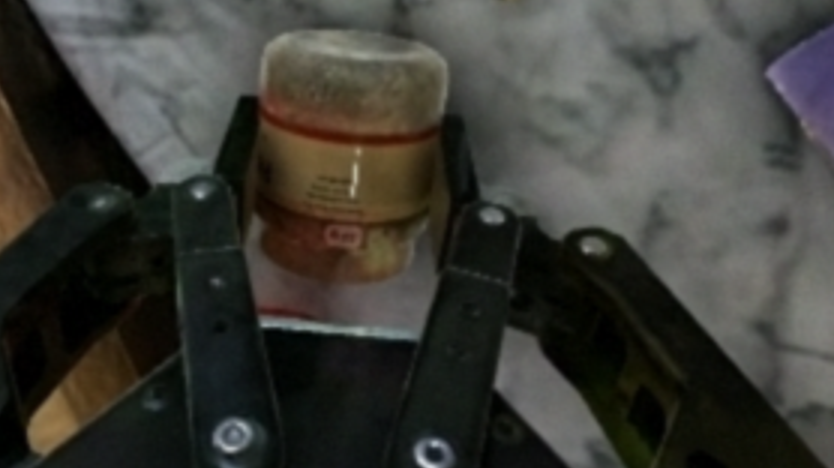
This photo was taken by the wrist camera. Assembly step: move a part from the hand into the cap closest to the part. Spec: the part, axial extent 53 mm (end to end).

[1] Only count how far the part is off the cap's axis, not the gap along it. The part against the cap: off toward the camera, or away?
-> toward the camera
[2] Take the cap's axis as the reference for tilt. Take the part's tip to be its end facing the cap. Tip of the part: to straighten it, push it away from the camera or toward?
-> Toward
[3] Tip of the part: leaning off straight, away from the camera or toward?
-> Away
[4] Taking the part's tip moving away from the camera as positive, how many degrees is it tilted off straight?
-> 3°
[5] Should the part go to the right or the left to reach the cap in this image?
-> The left
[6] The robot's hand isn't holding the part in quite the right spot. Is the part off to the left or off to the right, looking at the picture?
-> It's off to the right.
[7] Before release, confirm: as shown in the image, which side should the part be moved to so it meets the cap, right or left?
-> Left
